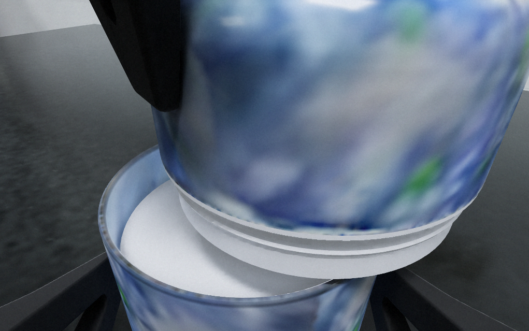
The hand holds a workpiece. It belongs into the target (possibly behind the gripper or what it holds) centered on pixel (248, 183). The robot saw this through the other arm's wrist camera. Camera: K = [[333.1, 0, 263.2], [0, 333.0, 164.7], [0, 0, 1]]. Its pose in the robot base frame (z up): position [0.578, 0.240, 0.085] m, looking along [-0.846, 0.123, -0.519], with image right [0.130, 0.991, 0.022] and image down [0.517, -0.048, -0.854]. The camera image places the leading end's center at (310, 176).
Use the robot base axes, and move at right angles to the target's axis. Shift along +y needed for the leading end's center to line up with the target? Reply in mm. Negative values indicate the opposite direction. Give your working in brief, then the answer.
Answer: Move right ≈ -19.6 mm, along [0.20, 0.98, 0.00]
Move farther from the camera ≈ -2.7 mm, along [-0.98, 0.20, 0.00]
y: -19.6 × 0.98 + -2.7 × 0.2 = -19.7 mm
Answer: -19.7

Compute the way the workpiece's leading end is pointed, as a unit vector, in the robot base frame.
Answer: [0.00, 0.02, -1.00]

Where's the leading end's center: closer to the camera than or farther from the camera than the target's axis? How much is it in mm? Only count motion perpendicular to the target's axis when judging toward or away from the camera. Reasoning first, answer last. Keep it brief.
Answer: Leading end at (310, 176), target at (248, 183)
Gap along the axis ≈ 2.5 mm
Pushed straight in, it lands at (309, 182)
Its miss has a component of 4.7 px farther from the camera
Scale that way ≈ 1.76 px/mm
Offset = 4.7 / 1.76 = 2.7 mm
Answer: farther, 2.7 mm

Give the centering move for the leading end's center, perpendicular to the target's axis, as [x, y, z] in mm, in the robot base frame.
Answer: [-1.3, -19.7, 0.0]

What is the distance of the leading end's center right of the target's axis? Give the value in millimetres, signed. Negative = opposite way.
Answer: +19.6

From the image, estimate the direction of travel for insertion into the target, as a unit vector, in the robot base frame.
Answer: [0.00, 0.00, -1.00]
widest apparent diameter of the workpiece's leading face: 275 px
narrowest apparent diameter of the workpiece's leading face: 156 px
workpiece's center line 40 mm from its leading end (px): (321, 45)
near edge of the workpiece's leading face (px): (319, 280)
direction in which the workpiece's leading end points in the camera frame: [0.00, 0.85, 0.52]
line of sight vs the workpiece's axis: 57°
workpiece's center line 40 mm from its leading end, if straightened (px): (325, 45)
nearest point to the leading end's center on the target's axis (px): (248, 176)
